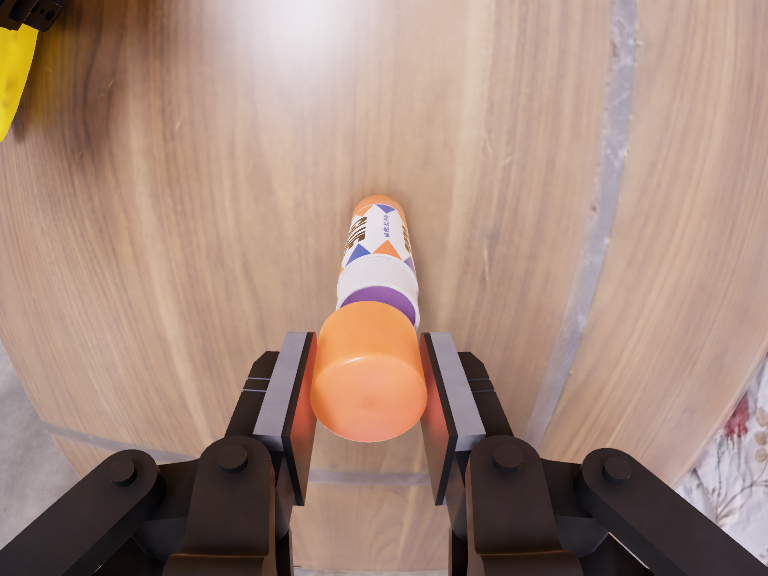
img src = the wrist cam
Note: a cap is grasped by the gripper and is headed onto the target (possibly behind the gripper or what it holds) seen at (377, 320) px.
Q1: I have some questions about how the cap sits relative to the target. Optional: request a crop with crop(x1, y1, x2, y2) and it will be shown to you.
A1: crop(290, 210, 490, 410)
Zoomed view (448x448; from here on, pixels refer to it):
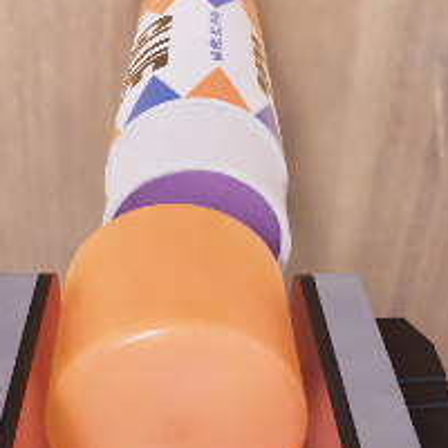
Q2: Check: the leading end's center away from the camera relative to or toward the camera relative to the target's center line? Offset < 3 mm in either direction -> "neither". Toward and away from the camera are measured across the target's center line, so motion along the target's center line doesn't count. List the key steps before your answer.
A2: Leading end at (174, 302), target at (195, 248)
Gap along the axis ≈ 9.0 mm
Pushed straight on, it lands at (176, 262)
Its miss has a component of 14.6 px away from the camera
Scale that way ≈ 6.42 px/mm
Offset = 14.6 / 6.42 = 2.3 mm
So: neither
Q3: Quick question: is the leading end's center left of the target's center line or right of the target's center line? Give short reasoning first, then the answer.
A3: Leading end at (174, 302), target at (195, 248)
Gap along the axis ≈ 9.0 mm
Pushed straight on, it lands at (176, 262)
Its miss has a component of 18.9 px left
Scale that way ≈ 7.68 px/mm
Offset = 18.9 / 7.68 = 2.5 mm
So: Left
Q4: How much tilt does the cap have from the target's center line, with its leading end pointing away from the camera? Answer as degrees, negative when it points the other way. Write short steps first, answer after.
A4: Leading end at (174, 302)
20 mm back along its center line: (176, 404)
If it were straight, that would be at (169, 415)
The difference has a component of 10.0 px toward the camera
At about 6.97 px/mm, that's 10.0 / 6.97 = 1.4 mm
Its rear end leans asin(1.4 / 20) = 4° that way, so its leading end points away from the camera
So: 4
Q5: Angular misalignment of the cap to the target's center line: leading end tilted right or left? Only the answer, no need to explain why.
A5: Left
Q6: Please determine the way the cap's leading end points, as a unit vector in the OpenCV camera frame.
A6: [-0.05, -0.40, 0.91]
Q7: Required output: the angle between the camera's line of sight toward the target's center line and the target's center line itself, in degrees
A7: 33
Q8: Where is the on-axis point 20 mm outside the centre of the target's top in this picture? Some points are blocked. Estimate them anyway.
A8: (194, 345)
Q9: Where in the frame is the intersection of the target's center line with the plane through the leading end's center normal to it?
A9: (194, 288)
